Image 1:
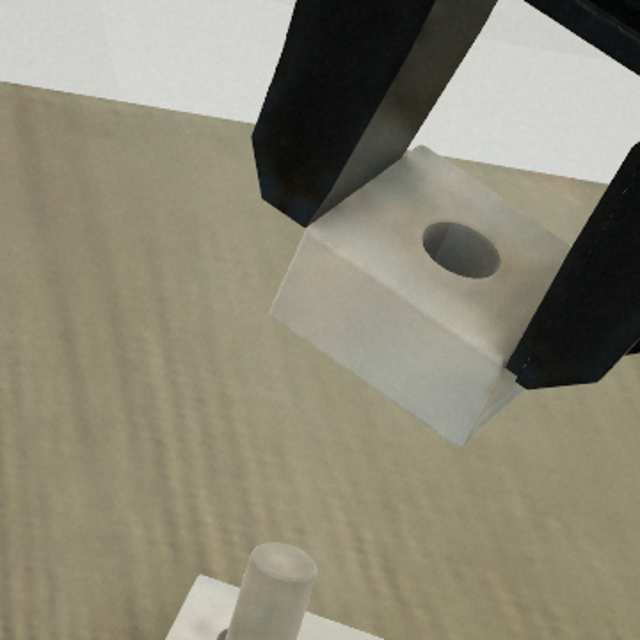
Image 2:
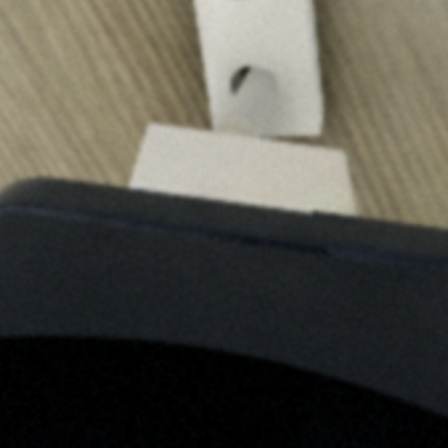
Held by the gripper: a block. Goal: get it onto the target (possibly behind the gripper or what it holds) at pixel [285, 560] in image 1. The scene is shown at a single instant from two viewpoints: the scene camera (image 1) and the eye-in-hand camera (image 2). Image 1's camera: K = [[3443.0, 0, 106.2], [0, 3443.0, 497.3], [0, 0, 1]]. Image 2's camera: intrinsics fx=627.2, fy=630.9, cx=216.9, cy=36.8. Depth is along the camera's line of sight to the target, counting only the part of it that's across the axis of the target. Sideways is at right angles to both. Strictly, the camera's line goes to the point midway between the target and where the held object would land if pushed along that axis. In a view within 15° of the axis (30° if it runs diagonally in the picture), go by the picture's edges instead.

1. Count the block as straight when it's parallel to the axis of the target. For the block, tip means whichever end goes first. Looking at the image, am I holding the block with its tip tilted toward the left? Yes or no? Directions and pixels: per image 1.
Yes

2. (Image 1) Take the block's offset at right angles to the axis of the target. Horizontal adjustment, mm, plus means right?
-7.8 mm

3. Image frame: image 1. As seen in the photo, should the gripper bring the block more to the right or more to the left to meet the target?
It should bring it more to the left.

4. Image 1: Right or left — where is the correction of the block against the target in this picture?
Left

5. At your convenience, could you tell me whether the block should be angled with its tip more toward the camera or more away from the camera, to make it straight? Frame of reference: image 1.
Toward

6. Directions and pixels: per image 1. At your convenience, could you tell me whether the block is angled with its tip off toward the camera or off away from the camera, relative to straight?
Away

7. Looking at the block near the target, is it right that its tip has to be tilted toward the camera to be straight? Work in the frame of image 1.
Yes

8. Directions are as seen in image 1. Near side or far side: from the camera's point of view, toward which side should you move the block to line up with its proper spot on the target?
Near side

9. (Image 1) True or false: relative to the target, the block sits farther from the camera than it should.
True

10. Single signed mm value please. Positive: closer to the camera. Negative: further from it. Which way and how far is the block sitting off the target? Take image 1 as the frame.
-2.7
